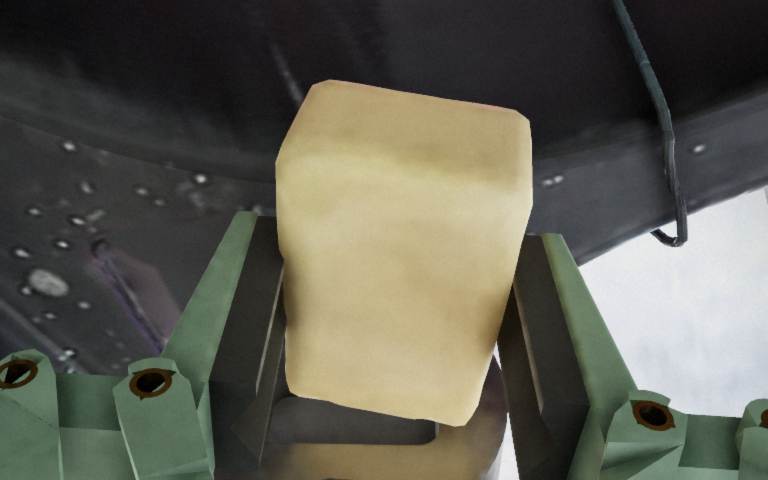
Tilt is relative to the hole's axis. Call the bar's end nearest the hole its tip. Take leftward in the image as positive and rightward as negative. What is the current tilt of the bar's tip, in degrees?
6°

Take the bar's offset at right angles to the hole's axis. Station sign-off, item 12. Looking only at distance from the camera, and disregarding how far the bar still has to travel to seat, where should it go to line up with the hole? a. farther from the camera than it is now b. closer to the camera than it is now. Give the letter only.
a

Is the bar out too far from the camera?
No

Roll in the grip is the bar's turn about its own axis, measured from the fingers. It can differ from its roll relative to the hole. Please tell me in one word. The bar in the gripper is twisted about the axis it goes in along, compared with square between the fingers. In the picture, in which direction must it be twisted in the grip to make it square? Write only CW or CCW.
CCW

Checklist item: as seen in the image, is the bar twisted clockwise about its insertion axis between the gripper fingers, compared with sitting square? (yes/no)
Yes

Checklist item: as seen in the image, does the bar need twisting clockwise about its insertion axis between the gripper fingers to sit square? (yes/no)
No

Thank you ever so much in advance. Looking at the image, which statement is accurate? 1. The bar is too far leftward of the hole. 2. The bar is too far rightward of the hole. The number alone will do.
2

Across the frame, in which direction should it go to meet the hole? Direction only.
left

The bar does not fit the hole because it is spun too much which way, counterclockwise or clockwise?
clockwise
